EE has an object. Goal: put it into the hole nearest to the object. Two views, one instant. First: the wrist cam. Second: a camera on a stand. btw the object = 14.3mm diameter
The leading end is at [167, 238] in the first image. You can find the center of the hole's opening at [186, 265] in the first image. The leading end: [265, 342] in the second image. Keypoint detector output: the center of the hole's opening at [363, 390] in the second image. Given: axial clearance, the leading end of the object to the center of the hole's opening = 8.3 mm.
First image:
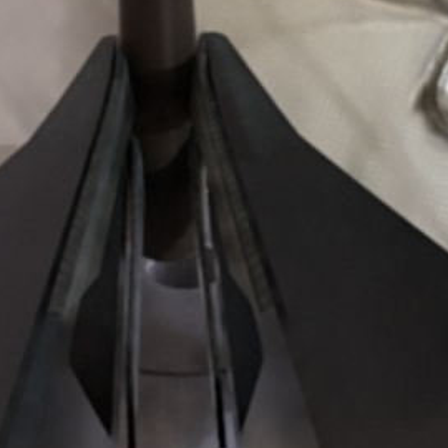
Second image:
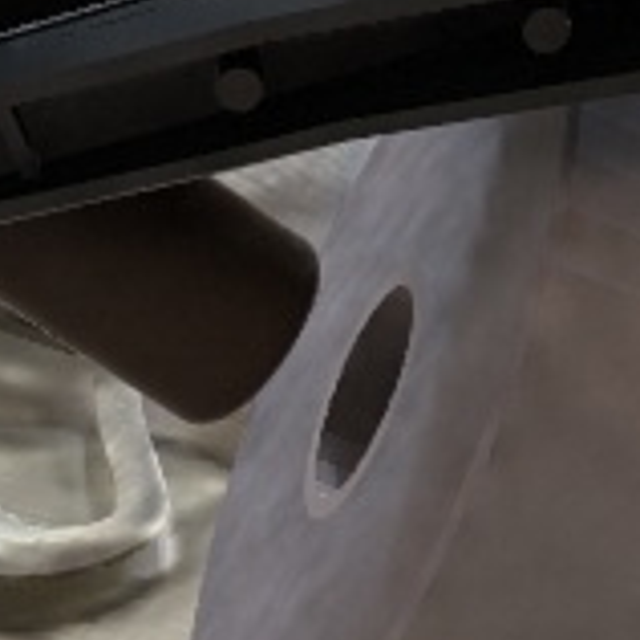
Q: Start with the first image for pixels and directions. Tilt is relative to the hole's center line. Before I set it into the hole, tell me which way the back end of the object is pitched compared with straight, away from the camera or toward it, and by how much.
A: Toward the camera by 12°
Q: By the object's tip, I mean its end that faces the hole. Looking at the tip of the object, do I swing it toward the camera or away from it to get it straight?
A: Toward
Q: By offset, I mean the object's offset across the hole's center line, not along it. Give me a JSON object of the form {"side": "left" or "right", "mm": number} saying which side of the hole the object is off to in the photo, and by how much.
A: {"side": "left", "mm": 3.4}
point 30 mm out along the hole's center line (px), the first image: [182, 129]
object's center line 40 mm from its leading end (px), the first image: [158, 56]
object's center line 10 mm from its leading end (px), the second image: [137, 259]
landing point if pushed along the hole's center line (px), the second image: [380, 388]
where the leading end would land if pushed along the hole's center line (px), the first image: [168, 273]
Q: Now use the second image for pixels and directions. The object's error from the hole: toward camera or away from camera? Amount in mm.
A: Toward camera, 4.1 mm.
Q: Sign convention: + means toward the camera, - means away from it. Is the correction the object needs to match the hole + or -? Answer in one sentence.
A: The correction is -.
